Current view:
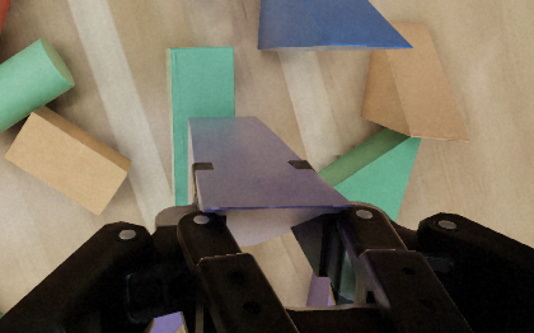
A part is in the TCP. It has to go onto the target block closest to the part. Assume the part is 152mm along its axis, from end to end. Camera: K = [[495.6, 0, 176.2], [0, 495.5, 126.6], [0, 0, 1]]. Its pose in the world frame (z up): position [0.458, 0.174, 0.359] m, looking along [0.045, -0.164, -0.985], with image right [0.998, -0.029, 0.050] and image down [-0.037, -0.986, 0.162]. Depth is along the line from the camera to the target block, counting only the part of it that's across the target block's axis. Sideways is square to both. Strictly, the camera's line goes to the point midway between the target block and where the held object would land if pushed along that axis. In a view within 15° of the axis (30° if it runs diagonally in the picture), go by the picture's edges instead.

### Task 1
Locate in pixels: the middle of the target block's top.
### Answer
[204, 175]
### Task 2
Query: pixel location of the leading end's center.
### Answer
[221, 182]
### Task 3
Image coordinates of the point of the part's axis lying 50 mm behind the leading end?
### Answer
[234, 212]
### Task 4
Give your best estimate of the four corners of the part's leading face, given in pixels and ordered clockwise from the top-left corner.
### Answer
[187, 116], [255, 115], [252, 244], [187, 246]
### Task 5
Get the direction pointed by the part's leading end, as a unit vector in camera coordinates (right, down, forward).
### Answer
[-0.04, -0.17, 0.98]
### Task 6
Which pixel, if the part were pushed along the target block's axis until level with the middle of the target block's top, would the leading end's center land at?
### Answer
[216, 174]
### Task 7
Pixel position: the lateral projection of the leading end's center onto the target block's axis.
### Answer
[208, 183]
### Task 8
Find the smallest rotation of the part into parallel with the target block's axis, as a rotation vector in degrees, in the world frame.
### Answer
[-1, 1, 0]
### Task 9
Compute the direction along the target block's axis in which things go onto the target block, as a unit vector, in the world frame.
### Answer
[0.00, 0.00, -1.00]
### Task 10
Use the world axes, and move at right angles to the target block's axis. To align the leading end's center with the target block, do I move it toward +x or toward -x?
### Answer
-x
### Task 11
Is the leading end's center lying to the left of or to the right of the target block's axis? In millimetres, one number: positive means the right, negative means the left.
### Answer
7
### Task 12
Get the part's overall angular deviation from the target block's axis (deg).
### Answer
1 deg
